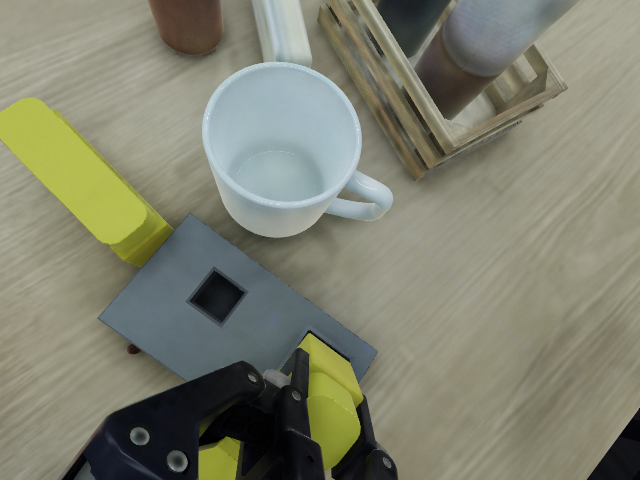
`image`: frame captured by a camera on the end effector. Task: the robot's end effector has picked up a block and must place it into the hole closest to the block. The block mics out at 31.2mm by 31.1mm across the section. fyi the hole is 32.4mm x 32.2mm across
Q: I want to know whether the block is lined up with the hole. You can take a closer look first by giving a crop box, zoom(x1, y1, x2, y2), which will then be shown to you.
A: zoom(230, 260, 400, 430)
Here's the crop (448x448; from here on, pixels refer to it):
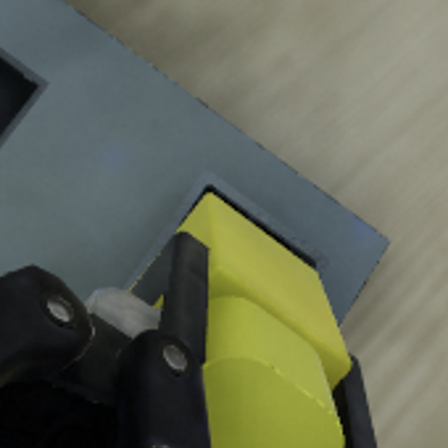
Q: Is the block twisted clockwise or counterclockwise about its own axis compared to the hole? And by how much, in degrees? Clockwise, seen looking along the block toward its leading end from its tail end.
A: Clockwise, 1°
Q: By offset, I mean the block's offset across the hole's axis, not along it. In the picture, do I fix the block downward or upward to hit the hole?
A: Fix it downward in the picture.
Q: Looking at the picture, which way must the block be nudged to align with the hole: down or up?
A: Down
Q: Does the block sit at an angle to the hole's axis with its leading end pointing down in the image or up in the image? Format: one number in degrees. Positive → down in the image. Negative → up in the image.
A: -15
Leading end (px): (220, 288)
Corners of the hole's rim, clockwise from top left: (208, 182), (318, 262), (240, 387), (124, 304)
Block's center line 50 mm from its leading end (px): (237, 423)
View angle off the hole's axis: 13°
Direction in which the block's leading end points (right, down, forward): [-0.08, -0.07, 0.99]
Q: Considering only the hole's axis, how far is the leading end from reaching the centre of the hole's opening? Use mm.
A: Hard to tell when looking along the axis: about 0 to 21 mm. A side view would settle it.
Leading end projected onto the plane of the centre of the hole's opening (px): (211, 279)
